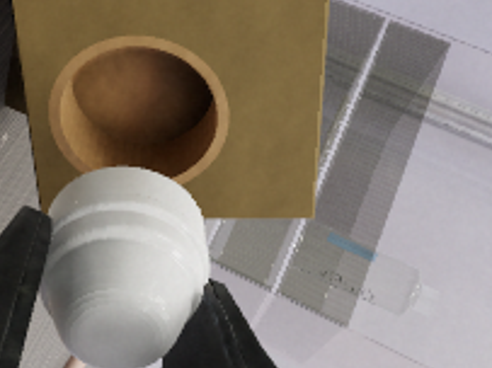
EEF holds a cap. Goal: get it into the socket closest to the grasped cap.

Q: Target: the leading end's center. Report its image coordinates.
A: [125, 230]
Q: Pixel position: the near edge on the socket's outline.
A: [147, 47]
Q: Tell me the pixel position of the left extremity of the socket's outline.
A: [59, 108]
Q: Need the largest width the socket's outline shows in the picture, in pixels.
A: 158 px
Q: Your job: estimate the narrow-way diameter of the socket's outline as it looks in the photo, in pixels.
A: 136 px
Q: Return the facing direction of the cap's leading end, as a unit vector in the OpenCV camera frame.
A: [0.04, -0.48, 0.88]
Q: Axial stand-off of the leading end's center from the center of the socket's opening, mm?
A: 24 mm
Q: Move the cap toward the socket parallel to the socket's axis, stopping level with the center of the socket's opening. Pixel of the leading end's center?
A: [133, 168]
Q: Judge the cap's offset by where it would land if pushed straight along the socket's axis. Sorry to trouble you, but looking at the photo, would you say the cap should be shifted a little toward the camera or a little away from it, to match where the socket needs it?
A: toward
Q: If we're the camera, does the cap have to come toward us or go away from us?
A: toward us
